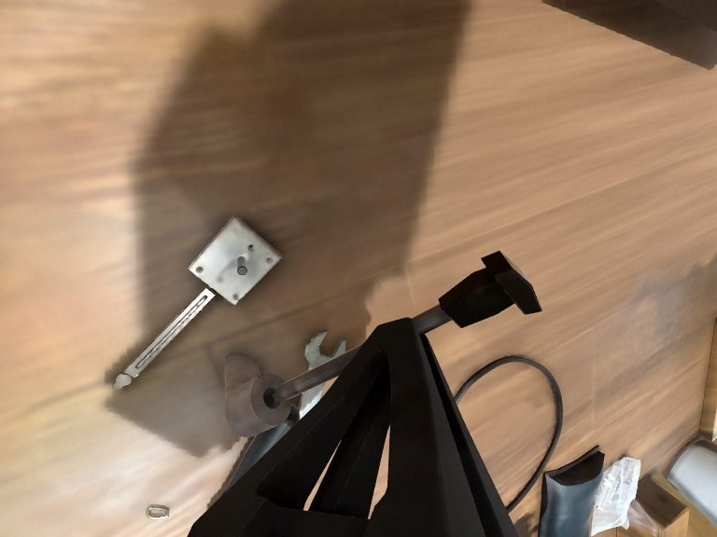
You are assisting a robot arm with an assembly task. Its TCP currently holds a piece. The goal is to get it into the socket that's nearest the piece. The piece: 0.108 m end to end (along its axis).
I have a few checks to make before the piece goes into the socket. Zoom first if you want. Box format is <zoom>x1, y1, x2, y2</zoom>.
<zoom>230, 350, 330, 450</zoom>
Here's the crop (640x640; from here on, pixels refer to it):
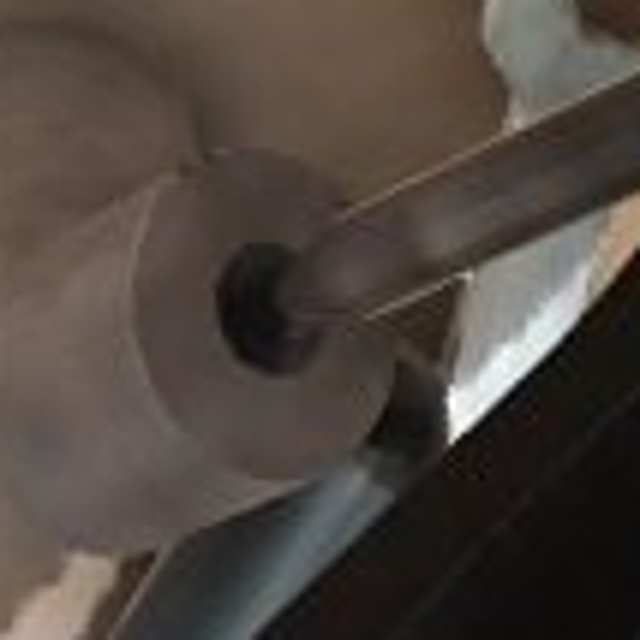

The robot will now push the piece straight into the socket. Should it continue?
Not yet. Tilt the piece's rear end 6° to the near side, pivoting on its leading end. Then slide it straight in.

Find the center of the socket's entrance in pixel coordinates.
[272, 307]

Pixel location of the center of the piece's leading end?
[291, 297]

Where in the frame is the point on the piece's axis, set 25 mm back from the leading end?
[580, 153]

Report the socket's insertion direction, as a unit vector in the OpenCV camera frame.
[-0.76, 0.49, 0.42]

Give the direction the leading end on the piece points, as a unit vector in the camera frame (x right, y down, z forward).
[-0.80, 0.49, 0.33]

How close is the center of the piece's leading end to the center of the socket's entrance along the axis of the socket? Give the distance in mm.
2.0 mm

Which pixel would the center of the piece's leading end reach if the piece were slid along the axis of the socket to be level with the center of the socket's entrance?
[271, 307]
